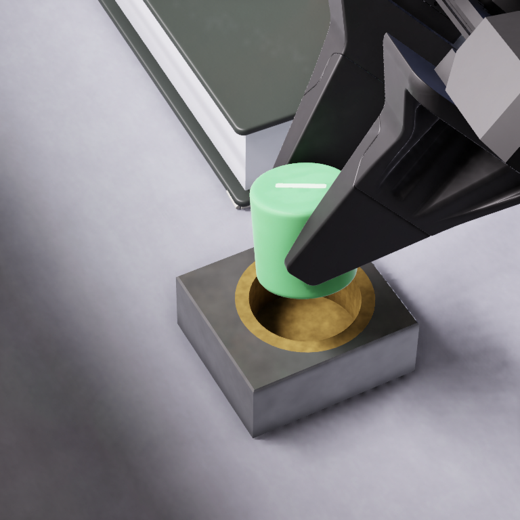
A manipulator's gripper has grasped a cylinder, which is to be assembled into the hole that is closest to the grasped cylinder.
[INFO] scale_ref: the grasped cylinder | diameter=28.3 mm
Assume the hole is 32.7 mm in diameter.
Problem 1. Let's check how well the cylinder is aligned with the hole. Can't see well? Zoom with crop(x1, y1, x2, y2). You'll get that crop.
crop(130, 180, 420, 470)
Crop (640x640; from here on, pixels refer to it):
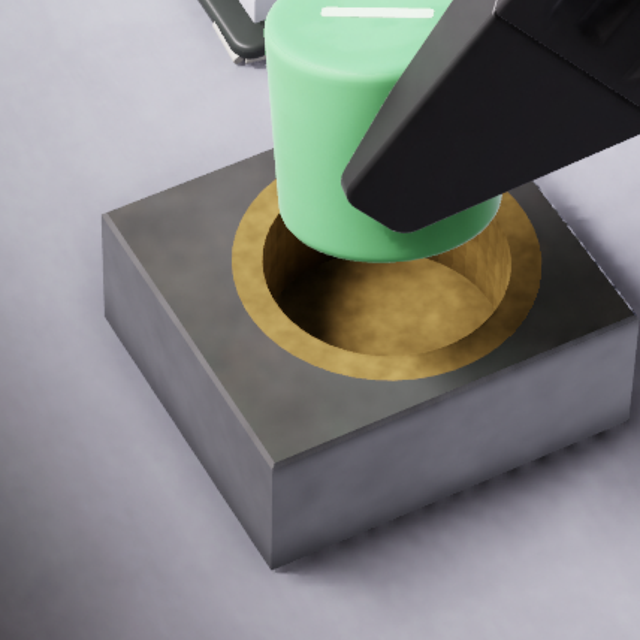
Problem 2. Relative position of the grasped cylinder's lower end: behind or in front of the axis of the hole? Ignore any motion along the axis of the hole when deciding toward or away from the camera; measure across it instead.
in front
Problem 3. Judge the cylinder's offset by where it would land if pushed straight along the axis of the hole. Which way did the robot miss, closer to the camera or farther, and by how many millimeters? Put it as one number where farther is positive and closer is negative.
-7.2 mm
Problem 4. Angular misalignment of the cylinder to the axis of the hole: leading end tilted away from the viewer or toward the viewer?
toward
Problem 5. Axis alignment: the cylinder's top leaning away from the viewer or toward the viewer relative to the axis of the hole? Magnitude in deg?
away, 16 degrees
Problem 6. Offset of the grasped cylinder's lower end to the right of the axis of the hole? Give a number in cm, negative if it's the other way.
0.02
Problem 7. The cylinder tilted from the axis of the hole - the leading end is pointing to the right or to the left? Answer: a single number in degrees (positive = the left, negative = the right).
-5
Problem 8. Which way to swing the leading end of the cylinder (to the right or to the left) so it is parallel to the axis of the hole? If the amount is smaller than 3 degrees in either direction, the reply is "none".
left
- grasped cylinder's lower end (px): (390, 206)
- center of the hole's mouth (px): (386, 260)
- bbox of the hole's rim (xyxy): [262, 167, 511, 356]
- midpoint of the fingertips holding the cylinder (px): (347, 158)
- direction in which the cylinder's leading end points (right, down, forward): [0.07, 0.84, 0.53]
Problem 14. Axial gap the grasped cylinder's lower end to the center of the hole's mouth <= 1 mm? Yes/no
no
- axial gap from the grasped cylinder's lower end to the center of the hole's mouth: 1.89 cm
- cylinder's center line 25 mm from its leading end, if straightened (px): (396, 71)
